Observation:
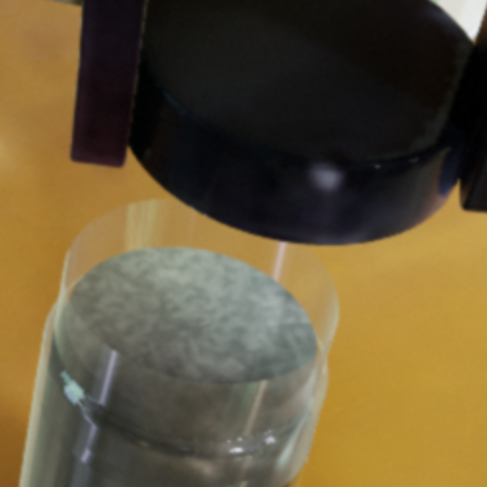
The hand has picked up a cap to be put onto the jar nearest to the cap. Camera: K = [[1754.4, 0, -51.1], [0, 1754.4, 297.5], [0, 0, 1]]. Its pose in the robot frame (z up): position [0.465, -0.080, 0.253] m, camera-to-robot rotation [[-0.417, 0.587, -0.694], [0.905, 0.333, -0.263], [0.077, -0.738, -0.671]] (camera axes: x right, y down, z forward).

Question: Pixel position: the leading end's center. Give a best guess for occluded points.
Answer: [288, 129]
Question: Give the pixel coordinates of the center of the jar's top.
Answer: [190, 328]
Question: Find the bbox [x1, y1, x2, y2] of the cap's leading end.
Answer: [119, 25, 460, 247]
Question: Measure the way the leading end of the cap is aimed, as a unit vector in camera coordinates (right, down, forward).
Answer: [-0.08, 0.70, 0.71]
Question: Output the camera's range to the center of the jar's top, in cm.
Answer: 25.7 cm
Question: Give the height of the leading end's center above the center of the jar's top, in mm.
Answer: 37.8
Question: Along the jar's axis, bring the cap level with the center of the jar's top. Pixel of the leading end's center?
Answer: [234, 339]
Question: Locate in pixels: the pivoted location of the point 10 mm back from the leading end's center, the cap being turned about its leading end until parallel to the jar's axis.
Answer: [305, 65]
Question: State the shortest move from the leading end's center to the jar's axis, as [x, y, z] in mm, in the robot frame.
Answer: [1.0, -6.4, 0.0]
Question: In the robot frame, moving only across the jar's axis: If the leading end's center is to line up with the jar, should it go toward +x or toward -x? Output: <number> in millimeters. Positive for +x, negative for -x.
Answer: 1.0
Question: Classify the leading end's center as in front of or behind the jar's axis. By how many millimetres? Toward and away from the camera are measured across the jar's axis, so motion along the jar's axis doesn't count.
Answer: 0.0 mm
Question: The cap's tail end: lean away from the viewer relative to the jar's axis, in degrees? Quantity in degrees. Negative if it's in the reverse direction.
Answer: -3
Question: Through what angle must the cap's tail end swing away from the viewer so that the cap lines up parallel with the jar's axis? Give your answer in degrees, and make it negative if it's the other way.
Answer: 3
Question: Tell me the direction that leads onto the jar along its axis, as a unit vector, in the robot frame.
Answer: [0.00, 0.00, -1.00]
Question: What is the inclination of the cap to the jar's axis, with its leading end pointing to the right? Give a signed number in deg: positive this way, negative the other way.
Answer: -1
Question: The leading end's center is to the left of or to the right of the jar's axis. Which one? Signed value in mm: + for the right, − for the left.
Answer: 6.5
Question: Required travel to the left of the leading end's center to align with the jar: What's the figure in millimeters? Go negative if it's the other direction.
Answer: 6.5
